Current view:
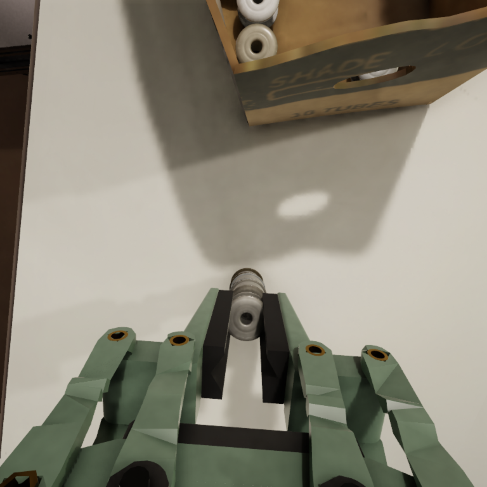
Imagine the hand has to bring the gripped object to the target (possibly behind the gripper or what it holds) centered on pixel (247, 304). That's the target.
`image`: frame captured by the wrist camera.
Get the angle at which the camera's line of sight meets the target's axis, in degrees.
23°
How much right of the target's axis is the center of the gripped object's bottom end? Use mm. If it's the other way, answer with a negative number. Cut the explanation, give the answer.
-0.4
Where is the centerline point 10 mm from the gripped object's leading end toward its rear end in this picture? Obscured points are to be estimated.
(246, 317)
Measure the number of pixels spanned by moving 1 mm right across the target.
1.8
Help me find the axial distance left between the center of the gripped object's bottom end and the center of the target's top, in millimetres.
8.7 mm
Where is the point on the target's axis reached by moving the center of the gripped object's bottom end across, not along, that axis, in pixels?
(247, 311)
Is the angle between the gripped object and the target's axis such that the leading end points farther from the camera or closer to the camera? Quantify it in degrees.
Farther, 10°
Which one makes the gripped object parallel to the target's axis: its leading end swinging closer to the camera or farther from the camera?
Closer
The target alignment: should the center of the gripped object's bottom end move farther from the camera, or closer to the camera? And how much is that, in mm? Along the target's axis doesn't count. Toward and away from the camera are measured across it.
Closer, 0.6 mm
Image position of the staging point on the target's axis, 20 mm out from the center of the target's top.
(246, 321)
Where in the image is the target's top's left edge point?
(227, 303)
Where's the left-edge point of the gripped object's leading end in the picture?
(225, 311)
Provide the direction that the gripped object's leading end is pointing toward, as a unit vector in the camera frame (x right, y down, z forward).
[0.01, -0.02, 1.00]
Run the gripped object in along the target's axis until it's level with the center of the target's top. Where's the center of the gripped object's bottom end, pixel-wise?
(246, 305)
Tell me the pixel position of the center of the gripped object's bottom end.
(246, 312)
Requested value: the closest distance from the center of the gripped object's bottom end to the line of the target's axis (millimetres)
0.7 mm
